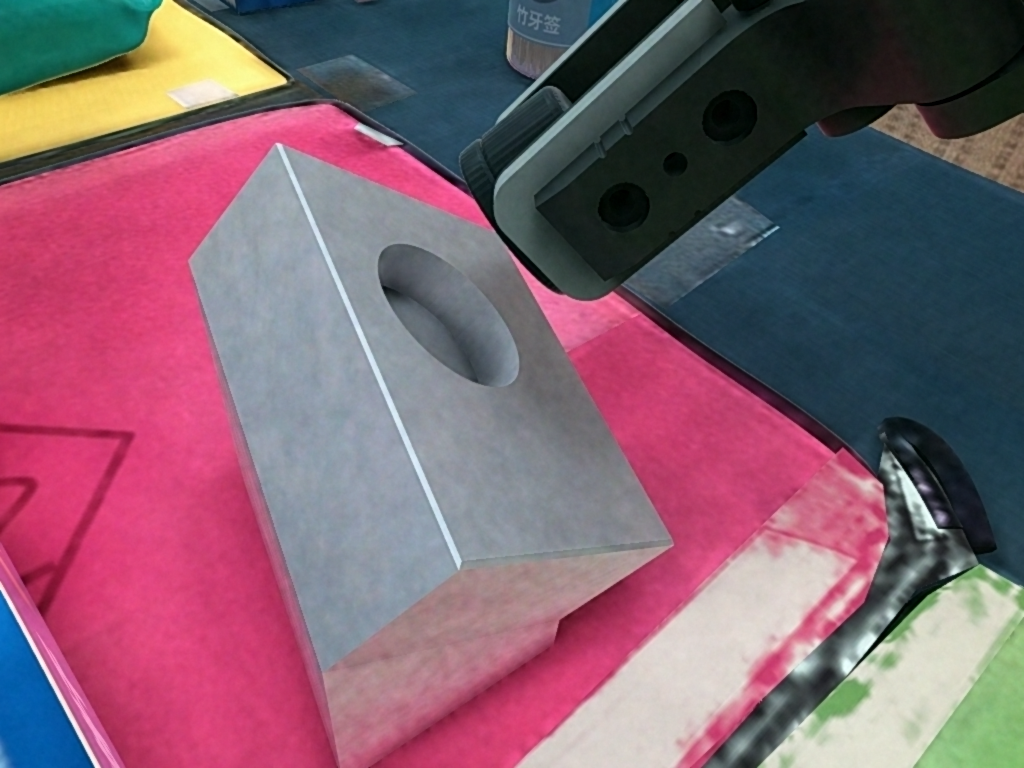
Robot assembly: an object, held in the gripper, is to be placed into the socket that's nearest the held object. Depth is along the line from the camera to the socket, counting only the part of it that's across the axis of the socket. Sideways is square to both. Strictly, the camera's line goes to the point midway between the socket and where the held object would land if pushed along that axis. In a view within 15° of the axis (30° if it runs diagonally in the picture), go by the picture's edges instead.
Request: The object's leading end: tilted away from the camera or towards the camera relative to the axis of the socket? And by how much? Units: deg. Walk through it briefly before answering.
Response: If it were straight, the object would be seen about 71° from end-on
It's seen about 79° from end-on
Its rear end leans 79 - 71 = 8° away from the camera, so its leading end points towards the camera
So: towards, 8°
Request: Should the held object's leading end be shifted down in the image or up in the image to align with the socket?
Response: down
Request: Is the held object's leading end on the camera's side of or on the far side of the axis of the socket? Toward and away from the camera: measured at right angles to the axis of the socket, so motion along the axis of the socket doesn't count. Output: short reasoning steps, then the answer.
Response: Leading end at x=513, y=225, socket at x=452, y=313
Gap along the axis ≈ 20.2 mm
Pushed straight in, it lands at x=435, y=304
Its miss has a component of 6.1 px towards the camera
Scale that way ≈ 2.52 px/mm
Offset = 6.1 / 2.52 = 2.4 mm
So: camera's side
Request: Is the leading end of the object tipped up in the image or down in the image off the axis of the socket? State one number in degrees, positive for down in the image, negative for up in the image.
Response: -7
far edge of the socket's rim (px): x=477, y=287
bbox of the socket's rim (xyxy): [377, 243, 518, 386]
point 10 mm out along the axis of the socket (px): x=489, y=276
